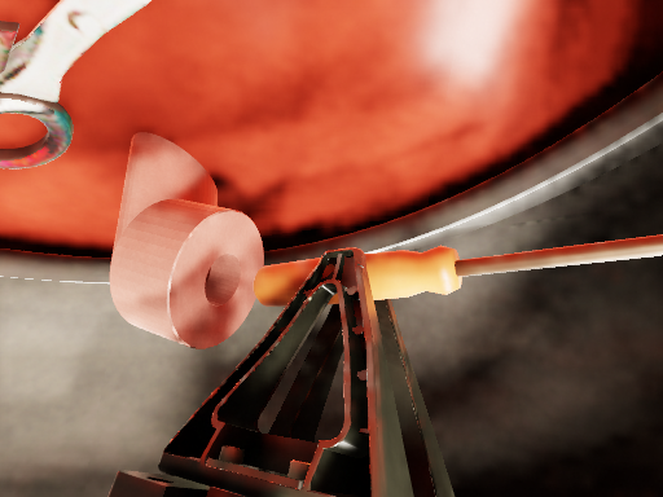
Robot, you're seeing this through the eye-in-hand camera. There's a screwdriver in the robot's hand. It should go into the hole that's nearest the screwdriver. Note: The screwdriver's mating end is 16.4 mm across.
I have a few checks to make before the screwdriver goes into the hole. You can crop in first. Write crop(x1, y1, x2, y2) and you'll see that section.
crop(180, 190, 320, 330)
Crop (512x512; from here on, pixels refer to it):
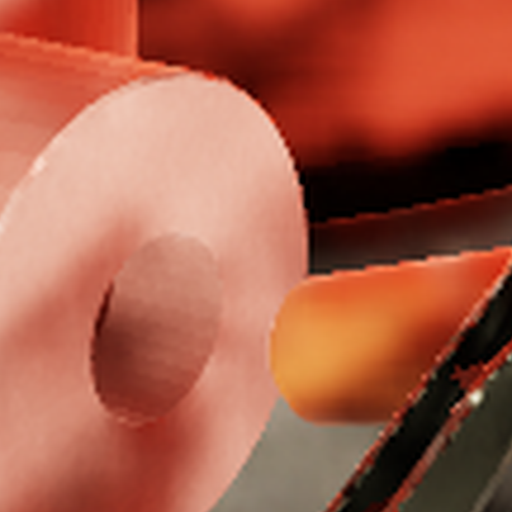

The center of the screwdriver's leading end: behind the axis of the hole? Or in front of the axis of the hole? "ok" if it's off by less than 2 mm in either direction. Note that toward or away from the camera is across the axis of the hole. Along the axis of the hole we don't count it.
Behind

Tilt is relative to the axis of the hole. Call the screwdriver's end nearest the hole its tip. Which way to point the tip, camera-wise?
Toward the camera.

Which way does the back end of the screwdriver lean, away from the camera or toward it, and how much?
Toward the camera, 11 degrees.

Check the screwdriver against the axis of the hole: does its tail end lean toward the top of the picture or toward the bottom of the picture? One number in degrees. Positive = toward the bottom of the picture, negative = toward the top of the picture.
-16

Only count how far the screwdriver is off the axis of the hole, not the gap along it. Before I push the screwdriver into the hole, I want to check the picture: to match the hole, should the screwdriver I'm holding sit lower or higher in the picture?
lower

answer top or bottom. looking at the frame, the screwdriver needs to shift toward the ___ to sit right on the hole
bottom

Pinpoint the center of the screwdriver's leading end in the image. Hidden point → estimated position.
[293, 354]

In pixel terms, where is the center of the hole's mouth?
[160, 328]

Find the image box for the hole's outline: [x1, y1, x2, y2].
[91, 233, 221, 424]

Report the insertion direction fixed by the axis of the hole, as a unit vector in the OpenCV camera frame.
[-0.90, -0.20, 0.39]

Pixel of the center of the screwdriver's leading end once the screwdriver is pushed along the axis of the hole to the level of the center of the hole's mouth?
[197, 327]
